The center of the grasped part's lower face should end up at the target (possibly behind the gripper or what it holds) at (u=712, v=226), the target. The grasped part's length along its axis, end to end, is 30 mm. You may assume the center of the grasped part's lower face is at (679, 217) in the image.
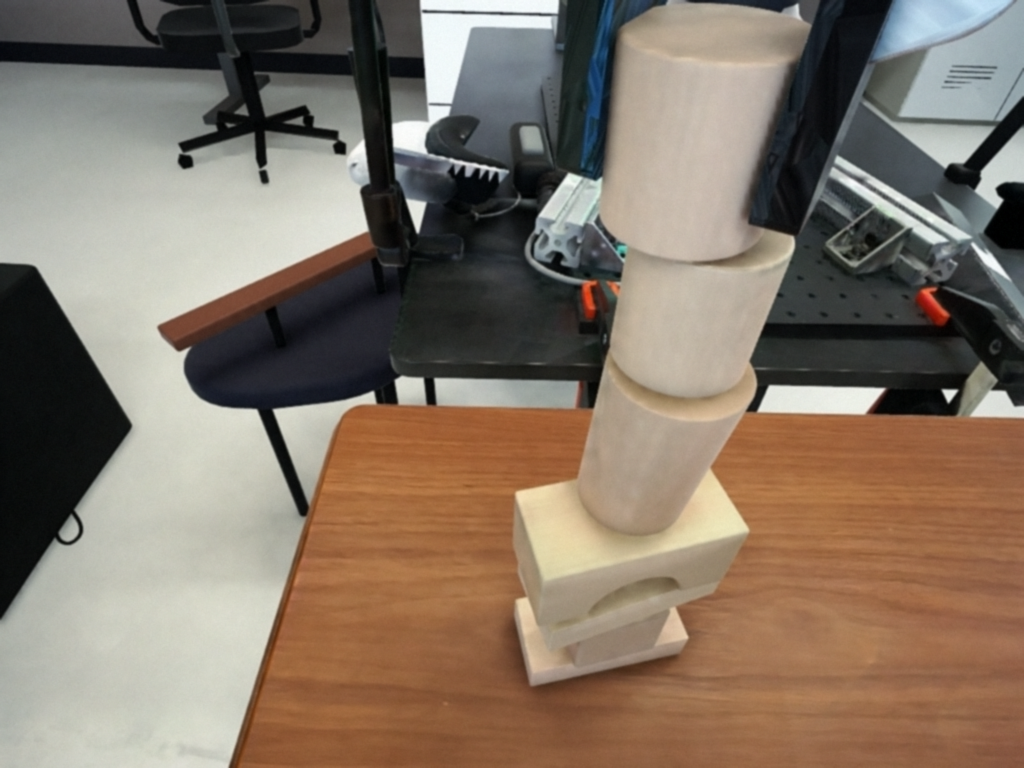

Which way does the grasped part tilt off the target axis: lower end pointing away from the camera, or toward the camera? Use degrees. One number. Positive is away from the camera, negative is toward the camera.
3.4
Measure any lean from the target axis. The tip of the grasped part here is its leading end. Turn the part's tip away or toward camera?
toward
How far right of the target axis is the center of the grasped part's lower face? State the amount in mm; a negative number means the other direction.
-6.0
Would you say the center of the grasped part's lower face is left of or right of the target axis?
Left
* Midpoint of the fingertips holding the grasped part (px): (686, 183)
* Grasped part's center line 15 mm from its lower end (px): (698, 132)
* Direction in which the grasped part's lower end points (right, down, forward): [0.01, 0.69, 0.72]
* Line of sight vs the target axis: 63.9 deg
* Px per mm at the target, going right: 5.7
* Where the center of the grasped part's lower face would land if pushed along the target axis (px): (677, 224)
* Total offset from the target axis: 6.3 mm
